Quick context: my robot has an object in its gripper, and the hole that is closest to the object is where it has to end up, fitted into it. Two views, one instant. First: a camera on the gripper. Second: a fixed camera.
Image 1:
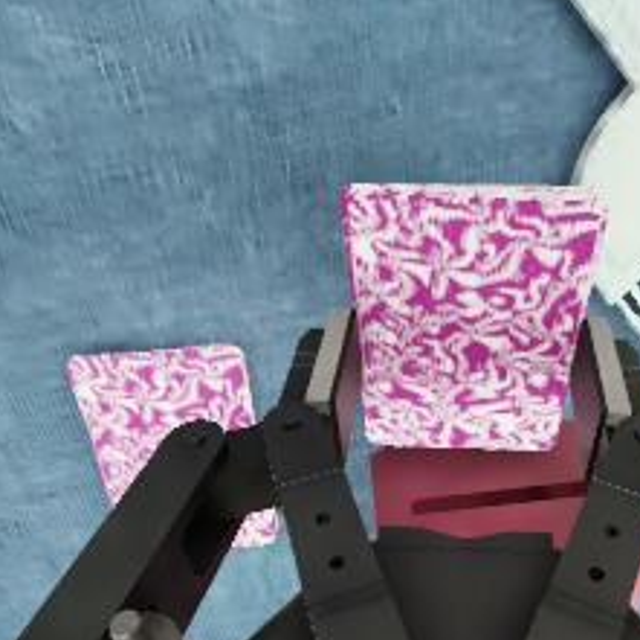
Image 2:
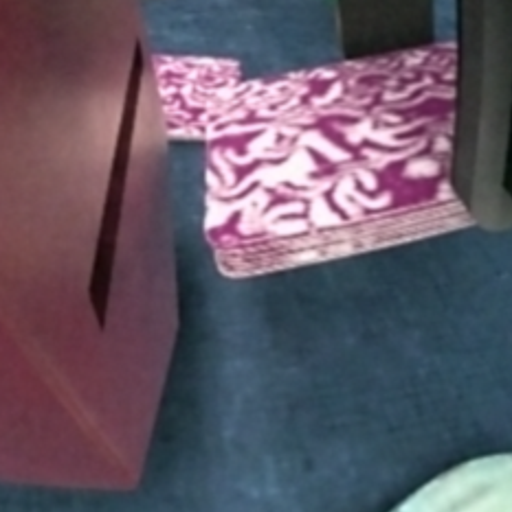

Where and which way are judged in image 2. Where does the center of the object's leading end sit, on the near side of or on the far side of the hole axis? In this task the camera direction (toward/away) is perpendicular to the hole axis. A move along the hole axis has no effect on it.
Far side
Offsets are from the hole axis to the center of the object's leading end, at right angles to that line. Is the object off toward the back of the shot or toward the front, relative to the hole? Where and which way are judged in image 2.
Toward the back
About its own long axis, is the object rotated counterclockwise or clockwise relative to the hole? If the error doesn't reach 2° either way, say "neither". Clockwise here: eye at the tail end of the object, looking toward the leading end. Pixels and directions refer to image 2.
Clockwise
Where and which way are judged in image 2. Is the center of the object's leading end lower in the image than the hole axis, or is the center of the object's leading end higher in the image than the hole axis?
Lower
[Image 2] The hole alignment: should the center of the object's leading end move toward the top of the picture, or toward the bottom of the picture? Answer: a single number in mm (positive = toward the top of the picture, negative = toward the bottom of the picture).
+4.8
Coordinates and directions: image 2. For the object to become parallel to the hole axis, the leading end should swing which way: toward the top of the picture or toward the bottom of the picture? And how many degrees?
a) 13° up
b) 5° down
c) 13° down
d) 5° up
d
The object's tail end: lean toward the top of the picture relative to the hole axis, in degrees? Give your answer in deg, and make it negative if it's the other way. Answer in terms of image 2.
+5
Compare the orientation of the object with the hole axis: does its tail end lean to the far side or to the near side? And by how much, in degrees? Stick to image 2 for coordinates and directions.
2° to the near side
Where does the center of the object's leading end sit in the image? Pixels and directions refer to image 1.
(461, 443)
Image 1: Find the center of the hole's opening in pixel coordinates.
(508, 496)
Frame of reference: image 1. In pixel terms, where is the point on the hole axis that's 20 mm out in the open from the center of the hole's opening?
(514, 453)
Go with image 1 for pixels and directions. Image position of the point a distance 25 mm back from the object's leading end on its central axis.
(464, 389)
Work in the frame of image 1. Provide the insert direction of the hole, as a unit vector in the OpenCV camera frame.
[-0.03, 0.74, 0.67]
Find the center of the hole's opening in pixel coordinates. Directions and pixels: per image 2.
(124, 139)
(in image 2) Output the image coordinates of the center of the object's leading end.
(207, 159)
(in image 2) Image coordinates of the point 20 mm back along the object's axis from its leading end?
(317, 136)
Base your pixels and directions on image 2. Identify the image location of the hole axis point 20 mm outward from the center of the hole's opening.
(264, 122)
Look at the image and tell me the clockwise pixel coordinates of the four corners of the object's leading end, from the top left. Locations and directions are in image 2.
(203, 92), (208, 111), (211, 274), (203, 248)
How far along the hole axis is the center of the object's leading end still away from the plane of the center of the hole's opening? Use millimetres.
10.1 mm
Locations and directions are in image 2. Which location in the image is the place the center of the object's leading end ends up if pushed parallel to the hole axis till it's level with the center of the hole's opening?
(151, 166)
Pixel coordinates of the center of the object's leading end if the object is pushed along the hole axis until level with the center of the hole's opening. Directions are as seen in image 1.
(460, 464)
